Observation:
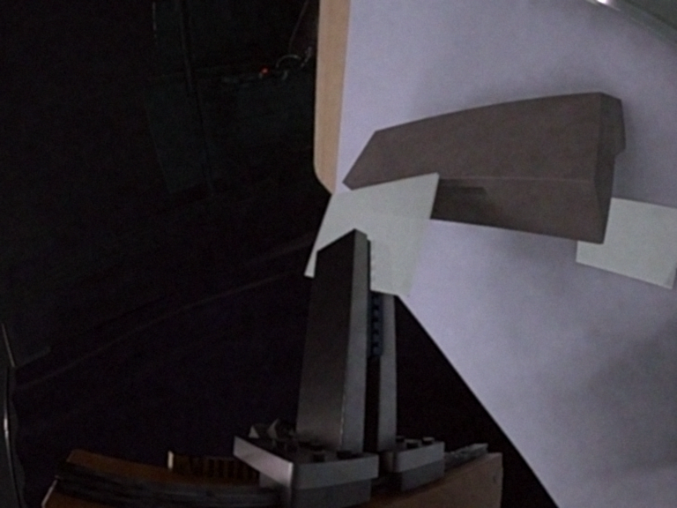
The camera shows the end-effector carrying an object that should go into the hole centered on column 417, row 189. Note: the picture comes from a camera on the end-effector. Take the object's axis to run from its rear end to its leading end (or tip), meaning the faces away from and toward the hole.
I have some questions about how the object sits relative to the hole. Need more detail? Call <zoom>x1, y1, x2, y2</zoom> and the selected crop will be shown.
<zoom>260, 0, 590, 330</zoom>
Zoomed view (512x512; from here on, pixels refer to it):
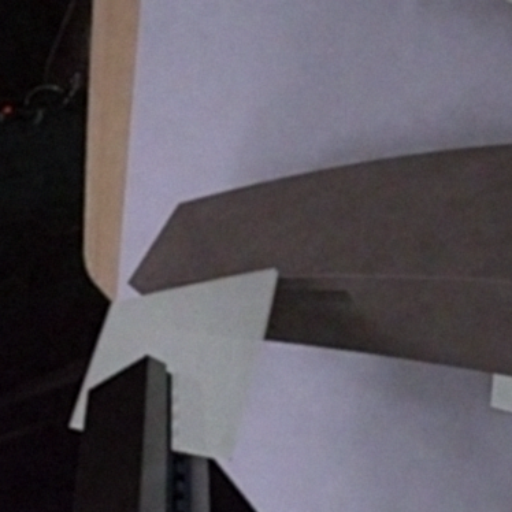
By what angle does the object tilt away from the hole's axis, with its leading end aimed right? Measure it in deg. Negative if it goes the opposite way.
-13
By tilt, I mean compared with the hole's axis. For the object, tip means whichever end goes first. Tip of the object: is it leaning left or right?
Left.
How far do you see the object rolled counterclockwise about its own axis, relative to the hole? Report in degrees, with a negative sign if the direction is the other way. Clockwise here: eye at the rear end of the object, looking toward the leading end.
-1
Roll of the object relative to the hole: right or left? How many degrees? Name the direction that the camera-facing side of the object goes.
1° right
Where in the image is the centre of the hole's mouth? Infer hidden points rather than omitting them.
(244, 294)
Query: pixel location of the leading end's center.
(179, 288)
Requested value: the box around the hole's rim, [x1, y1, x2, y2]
[167, 290, 354, 302]
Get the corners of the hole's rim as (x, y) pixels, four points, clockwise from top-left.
(167, 290), (346, 290), (354, 302), (175, 298)
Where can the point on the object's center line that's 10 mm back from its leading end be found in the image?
(169, 323)
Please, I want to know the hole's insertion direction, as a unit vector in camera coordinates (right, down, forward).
[0.51, -0.85, 0.12]
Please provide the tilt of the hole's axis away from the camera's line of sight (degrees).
65
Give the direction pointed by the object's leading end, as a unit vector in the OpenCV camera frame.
[0.29, -0.94, 0.16]
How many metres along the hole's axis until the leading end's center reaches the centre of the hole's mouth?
0.008 m
